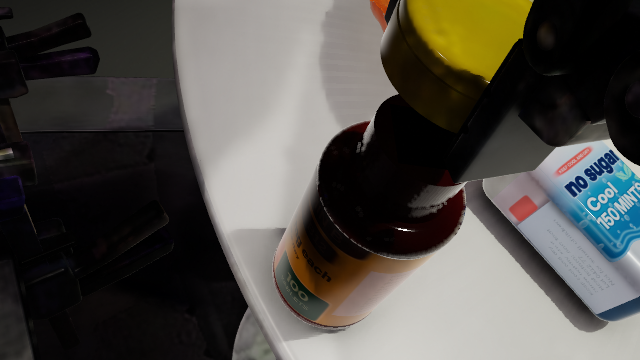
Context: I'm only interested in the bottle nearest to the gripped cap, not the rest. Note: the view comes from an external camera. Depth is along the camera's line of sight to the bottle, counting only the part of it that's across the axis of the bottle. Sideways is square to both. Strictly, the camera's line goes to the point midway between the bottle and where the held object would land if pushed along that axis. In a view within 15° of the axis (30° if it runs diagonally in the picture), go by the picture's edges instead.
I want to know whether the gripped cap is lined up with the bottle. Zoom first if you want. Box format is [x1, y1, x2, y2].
[270, 0, 600, 330]
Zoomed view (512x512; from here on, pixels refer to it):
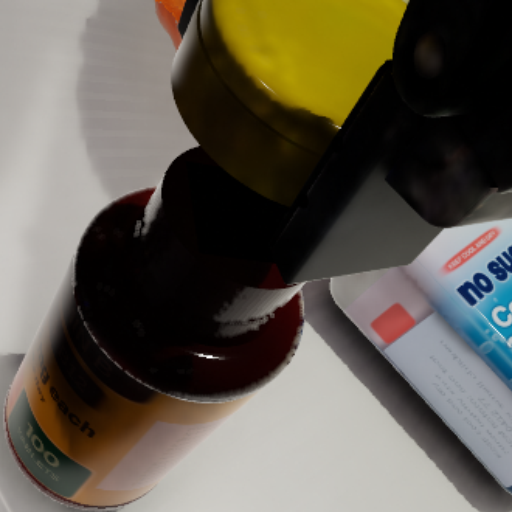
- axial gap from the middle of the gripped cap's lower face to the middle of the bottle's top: 2.5 cm

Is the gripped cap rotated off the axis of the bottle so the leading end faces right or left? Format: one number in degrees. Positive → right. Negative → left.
-1
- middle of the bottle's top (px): [245, 212]
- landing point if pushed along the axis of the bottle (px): [223, 208]

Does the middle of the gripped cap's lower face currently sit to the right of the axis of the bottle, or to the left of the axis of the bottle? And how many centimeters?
0.4 cm left
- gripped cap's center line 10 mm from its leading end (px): [325, 63]
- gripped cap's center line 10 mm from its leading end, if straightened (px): [324, 63]
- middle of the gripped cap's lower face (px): [290, 112]
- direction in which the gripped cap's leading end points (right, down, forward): [-0.29, 0.53, 0.80]
